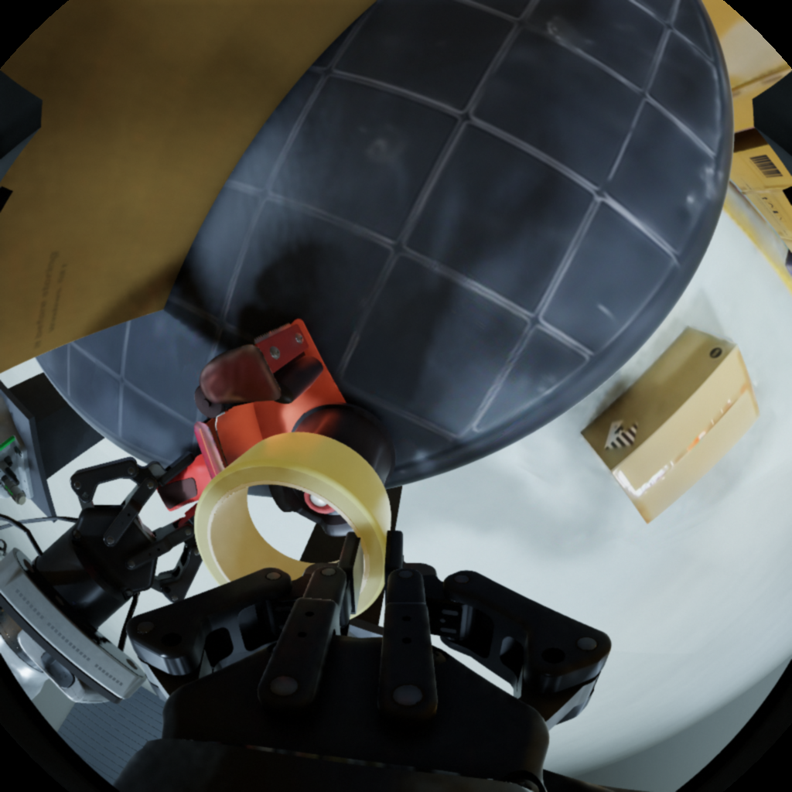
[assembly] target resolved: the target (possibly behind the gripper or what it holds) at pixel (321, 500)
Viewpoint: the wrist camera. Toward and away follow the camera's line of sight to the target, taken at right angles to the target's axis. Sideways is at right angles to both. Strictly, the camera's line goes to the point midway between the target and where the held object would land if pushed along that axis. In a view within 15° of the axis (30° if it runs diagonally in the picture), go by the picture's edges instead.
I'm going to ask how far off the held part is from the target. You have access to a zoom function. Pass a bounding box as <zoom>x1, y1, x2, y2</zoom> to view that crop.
<zoom>220, 380, 450, 610</zoom>
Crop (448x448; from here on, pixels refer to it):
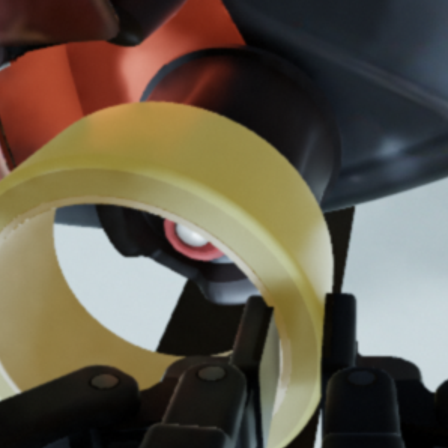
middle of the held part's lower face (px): (170, 255)
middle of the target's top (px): (197, 234)
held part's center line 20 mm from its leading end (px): (153, 288)
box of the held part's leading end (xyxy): [23, 100, 332, 381]
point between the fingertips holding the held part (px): (302, 331)
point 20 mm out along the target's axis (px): (177, 274)
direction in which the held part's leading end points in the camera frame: [0.01, -0.16, 0.99]
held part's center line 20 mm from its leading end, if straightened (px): (148, 299)
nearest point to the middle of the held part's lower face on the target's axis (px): (186, 257)
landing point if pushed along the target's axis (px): (181, 232)

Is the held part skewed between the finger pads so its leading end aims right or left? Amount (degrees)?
0.1° right

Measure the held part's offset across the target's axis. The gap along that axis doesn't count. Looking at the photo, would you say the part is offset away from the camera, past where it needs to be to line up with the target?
Yes

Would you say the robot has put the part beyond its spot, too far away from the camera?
Yes

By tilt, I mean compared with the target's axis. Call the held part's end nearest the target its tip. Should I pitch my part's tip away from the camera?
No.

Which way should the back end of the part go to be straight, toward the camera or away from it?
Away from the camera, by 13.3°.

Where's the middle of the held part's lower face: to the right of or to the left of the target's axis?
left
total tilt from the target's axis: 13.3°
